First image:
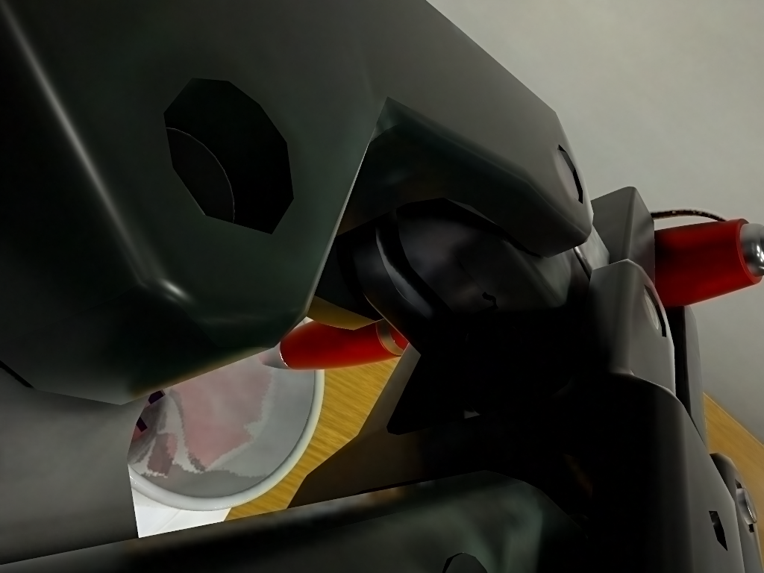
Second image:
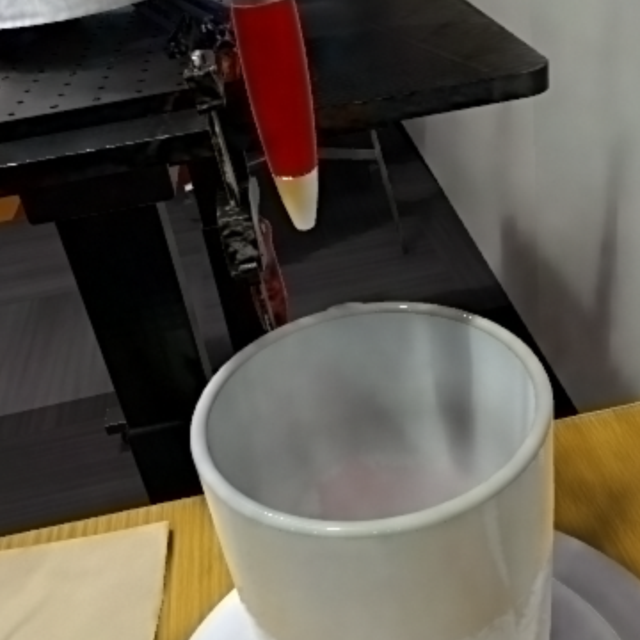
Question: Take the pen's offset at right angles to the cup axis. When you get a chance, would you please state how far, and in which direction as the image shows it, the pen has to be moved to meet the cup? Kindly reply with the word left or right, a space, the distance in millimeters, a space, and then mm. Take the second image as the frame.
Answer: right 8.2 mm
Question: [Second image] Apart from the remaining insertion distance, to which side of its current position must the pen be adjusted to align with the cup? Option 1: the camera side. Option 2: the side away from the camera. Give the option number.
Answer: 1
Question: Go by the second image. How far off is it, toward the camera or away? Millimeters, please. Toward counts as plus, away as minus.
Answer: -8.8 mm
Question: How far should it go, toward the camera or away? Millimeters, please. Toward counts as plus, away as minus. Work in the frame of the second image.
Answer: +8.8 mm
